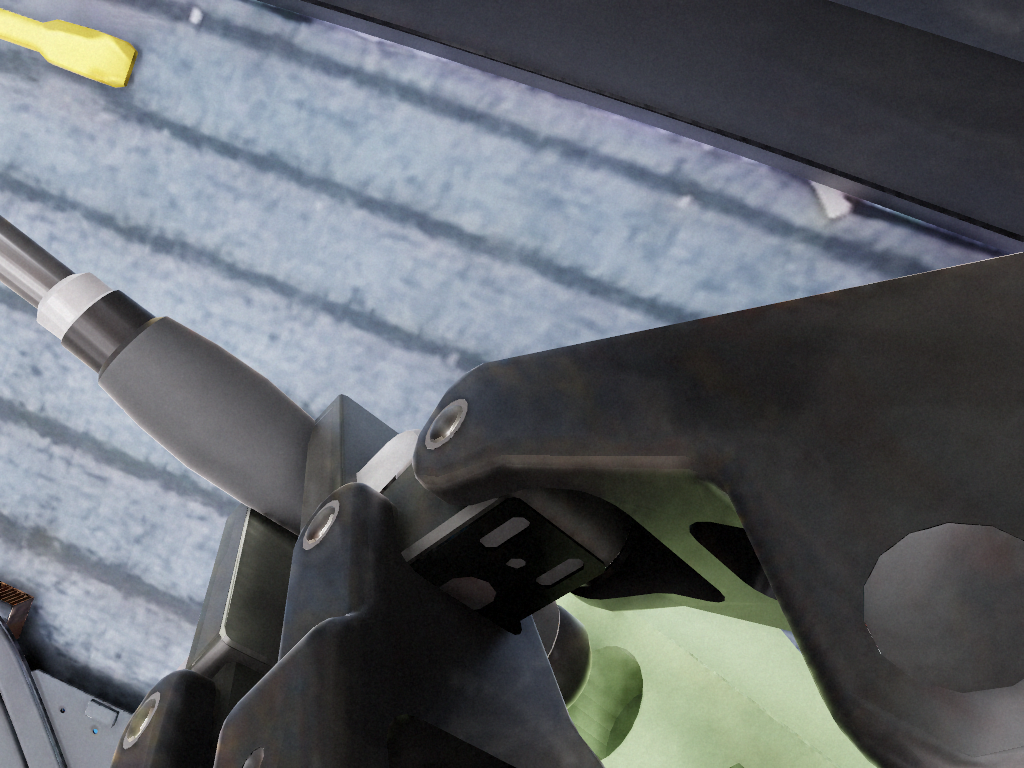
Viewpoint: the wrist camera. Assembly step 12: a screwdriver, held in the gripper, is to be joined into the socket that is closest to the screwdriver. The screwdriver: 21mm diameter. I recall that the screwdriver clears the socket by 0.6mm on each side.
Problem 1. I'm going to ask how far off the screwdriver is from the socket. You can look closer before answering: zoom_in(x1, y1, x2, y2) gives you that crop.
zoom_in(460, 518, 710, 768)
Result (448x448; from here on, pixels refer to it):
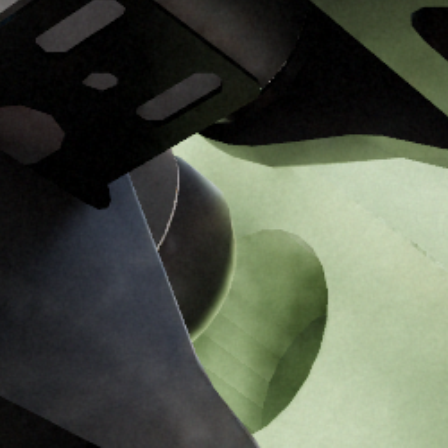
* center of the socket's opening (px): x=242, y=330
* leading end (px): x=192, y=290
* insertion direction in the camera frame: [0.70, 0.65, 0.31]
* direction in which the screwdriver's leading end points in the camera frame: [0.71, 0.65, 0.27]
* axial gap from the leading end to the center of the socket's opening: 2.0 mm
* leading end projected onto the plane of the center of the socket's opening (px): x=204, y=299
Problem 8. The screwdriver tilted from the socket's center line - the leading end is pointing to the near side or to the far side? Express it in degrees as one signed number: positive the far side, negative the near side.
-3
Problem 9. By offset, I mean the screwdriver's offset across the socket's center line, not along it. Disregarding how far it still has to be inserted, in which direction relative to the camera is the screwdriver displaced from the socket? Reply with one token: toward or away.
away
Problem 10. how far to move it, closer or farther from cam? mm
closer, 7.7 mm
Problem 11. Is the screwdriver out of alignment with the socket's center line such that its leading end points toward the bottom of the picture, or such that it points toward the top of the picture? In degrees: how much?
0 deg
